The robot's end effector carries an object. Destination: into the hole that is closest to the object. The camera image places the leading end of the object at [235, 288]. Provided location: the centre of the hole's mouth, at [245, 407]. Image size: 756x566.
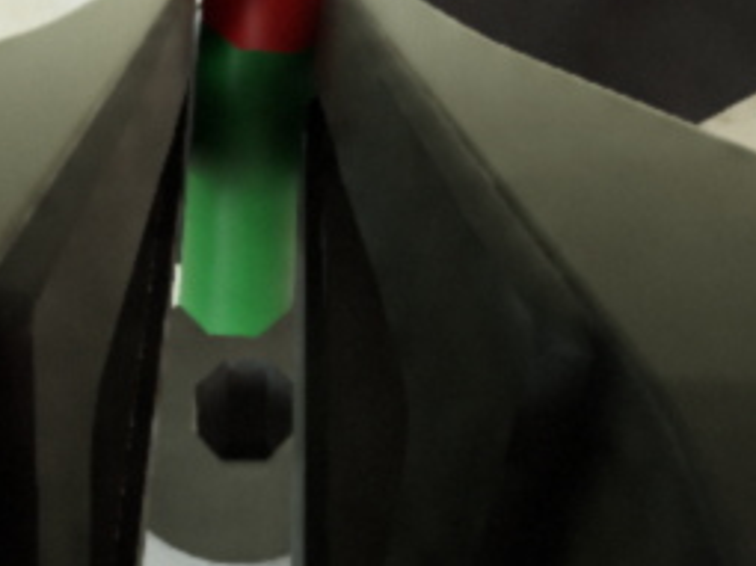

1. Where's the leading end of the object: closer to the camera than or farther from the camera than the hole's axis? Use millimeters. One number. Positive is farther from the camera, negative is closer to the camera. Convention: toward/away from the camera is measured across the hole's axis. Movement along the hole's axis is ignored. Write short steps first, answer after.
Leading end at [235, 288], hole at [245, 407]
Gap along the axis ≈ 27.3 mm
Pushed straight in, it lands at [235, 432]
Its miss has a component of 24.6 px closer to the camera
Scale that way ≈ 8.08 px/mm
Offset = 24.6 / 8.08 = 3.0 mm
So: -3.0
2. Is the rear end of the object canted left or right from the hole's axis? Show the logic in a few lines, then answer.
Leading end at [235, 288]
30 mm back along its center line: [261, 76]
If it were straight, that would be at [235, 80]
The difference has a component of 25.5 px right
At about 10.74 px/mm, that's 25.5 / 10.74 = 2.4 mm
Its rear end leans asin(2.4 / 30) = 5° that way, so its leading end points left
So: right
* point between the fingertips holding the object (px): [263, 38]
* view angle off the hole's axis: 31°
